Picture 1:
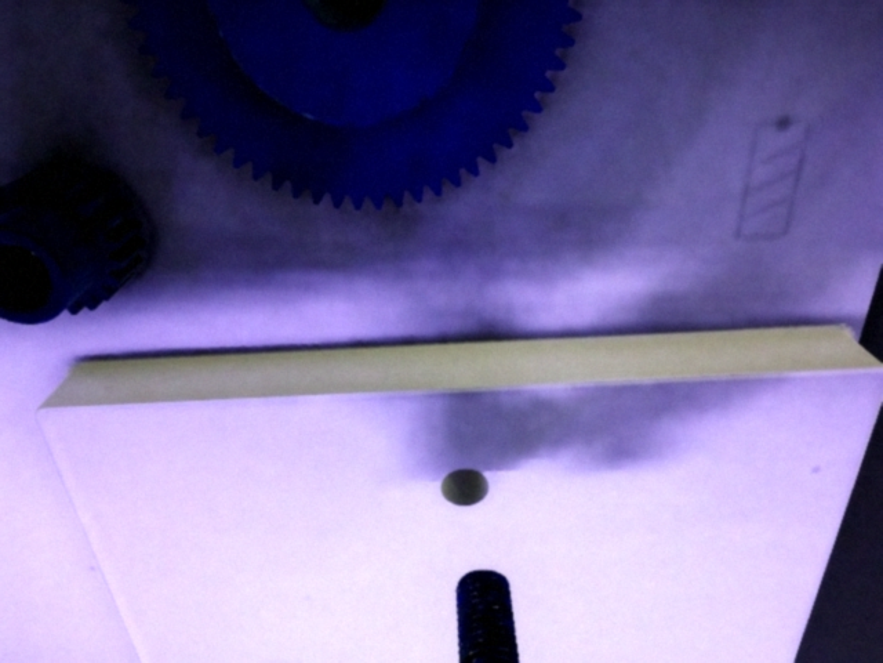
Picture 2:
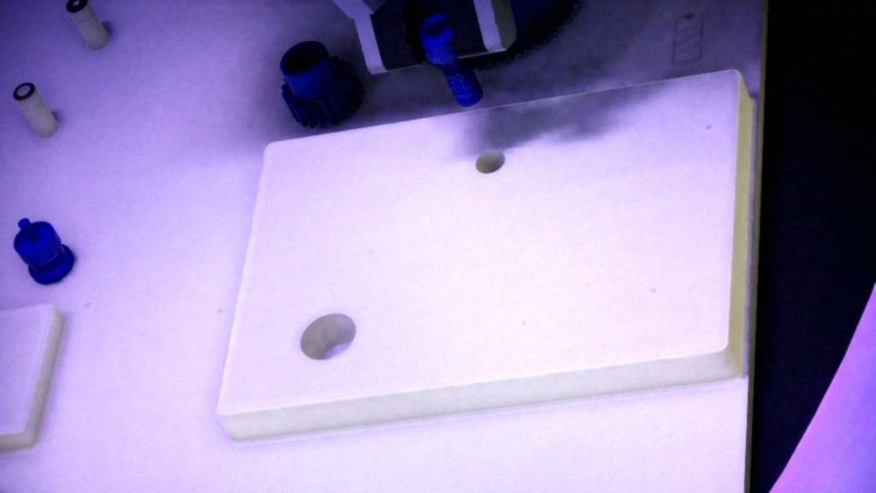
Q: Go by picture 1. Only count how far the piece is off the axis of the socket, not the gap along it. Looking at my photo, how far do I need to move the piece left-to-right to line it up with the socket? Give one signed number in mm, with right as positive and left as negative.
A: -2 mm
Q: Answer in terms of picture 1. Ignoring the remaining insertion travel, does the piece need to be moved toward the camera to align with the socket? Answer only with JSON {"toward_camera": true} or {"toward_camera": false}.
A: {"toward_camera": false}
